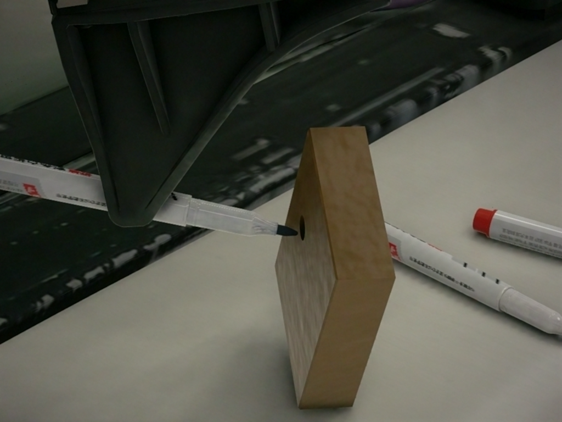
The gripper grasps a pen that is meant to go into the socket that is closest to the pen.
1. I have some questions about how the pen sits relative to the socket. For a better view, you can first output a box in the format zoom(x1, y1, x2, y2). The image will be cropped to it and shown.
zoom(230, 170, 350, 290)
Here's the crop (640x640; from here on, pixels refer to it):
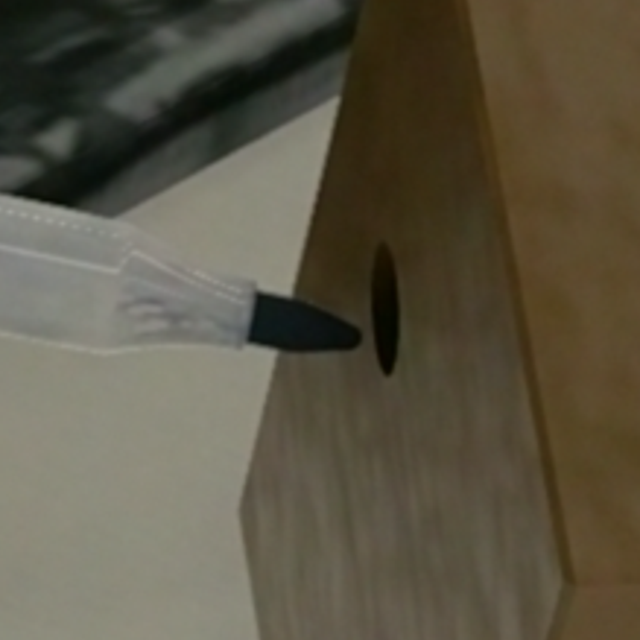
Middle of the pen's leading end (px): [362, 339]
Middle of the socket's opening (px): [385, 308]
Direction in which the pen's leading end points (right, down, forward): [0.98, 0.20, 0.02]
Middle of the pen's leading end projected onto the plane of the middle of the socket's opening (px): [391, 338]
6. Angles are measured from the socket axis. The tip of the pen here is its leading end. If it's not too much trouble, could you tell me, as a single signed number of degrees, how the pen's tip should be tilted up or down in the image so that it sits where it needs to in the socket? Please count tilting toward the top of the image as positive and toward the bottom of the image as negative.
+14°
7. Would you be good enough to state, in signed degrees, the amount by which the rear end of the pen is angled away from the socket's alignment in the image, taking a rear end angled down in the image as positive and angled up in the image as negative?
-14°
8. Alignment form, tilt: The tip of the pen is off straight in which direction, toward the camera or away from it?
The tip is off straight by 10° toward the camera.
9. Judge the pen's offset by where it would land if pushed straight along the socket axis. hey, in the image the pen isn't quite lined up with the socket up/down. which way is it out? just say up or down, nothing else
down
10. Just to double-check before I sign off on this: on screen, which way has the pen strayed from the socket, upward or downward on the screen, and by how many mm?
Downward, 2 mm
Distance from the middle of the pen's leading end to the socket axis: 2 mm
